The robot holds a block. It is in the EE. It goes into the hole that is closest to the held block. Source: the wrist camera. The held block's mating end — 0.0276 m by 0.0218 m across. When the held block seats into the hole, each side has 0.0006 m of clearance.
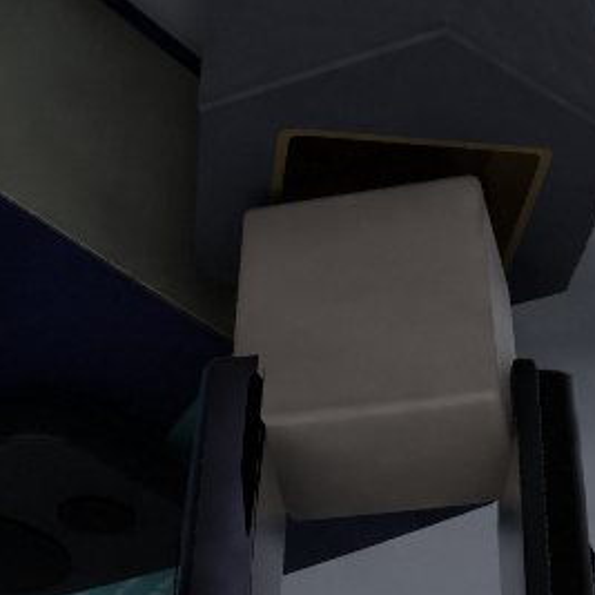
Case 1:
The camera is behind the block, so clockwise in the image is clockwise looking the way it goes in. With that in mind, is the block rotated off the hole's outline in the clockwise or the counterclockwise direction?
It's rotated off in the counterclockwise direction.

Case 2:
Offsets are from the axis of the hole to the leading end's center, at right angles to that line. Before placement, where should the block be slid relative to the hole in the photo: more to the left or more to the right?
It should be slid more to the right.

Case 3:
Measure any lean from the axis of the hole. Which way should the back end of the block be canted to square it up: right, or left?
It should be canted right.

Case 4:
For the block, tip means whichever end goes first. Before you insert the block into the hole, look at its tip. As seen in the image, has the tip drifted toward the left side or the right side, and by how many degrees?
The right side, 3 degrees

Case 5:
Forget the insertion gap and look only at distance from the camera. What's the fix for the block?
Move it toward the camera.

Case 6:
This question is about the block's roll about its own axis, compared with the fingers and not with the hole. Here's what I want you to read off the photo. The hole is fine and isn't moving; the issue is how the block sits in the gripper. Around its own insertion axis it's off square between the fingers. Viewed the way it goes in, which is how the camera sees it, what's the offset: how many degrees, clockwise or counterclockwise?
13 degrees counterclockwise

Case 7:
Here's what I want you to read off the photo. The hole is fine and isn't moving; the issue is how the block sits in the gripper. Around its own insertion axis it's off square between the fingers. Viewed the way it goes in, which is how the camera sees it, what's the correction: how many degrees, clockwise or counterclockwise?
13 degrees clockwise
